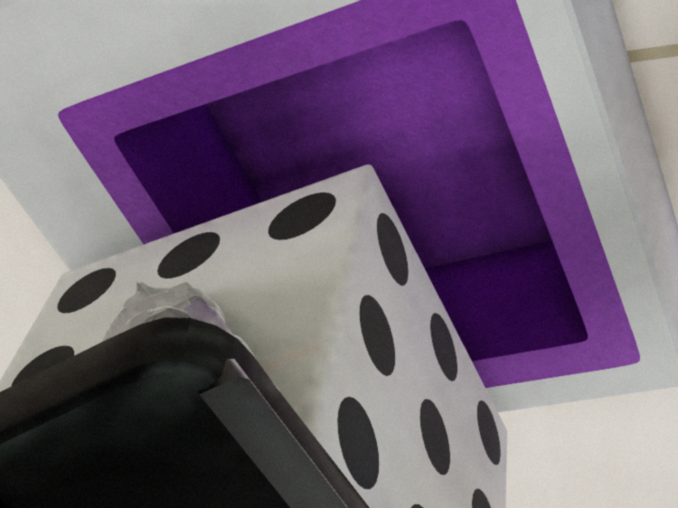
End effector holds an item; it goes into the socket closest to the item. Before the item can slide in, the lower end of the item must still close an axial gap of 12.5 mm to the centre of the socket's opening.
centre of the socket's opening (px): (354, 240)
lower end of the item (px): (289, 352)
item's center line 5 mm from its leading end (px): (284, 372)
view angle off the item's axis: 42°
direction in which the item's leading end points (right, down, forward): [0.16, -0.64, 0.75]
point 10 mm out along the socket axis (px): (342, 279)
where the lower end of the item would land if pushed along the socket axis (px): (307, 303)
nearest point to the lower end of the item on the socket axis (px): (338, 289)
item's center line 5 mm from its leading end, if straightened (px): (282, 373)
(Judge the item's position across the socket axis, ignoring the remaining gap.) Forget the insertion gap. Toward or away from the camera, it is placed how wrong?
Too far away from the camera
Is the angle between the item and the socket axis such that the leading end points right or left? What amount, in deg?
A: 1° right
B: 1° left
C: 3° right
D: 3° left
D
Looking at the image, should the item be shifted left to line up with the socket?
No
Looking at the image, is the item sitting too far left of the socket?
Yes
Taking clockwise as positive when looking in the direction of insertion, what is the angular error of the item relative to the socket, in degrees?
-2°
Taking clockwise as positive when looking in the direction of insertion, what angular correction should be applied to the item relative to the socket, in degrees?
2°
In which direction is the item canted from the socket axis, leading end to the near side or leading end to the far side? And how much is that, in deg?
5° to the far side
